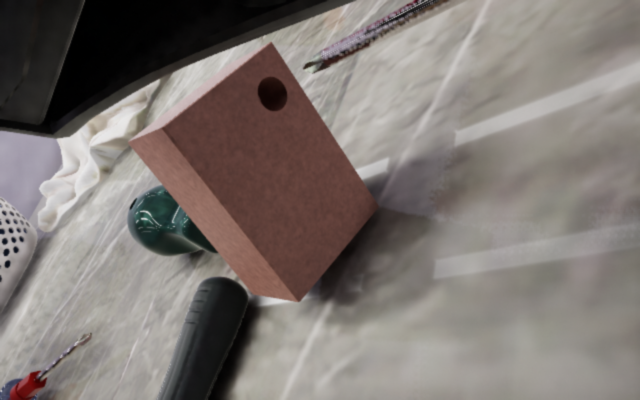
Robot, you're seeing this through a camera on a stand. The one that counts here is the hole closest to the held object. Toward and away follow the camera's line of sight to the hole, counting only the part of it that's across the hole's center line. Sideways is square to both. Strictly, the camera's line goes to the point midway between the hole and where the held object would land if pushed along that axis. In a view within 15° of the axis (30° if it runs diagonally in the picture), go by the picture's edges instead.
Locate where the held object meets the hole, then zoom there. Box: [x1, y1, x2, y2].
[200, 0, 370, 170]
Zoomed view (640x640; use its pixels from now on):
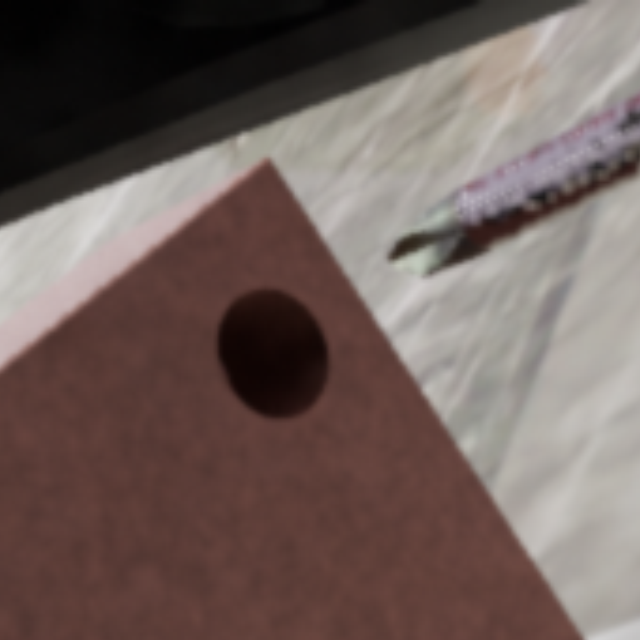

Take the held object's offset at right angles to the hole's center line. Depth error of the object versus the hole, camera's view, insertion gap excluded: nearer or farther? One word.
nearer
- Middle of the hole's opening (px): (274, 353)
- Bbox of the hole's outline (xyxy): [217, 288, 328, 418]
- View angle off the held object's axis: 40°

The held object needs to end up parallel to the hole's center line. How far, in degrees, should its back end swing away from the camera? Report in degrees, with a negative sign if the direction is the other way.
-1

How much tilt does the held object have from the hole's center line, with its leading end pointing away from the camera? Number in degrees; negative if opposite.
-1

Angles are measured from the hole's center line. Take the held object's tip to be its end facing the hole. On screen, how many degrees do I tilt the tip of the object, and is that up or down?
3°, up
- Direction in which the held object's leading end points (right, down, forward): [-0.60, 0.10, 0.79]
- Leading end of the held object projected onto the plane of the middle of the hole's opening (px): (246, 322)
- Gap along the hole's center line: 19.0 mm
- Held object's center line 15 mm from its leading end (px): (537, 187)
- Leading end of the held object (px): (394, 260)
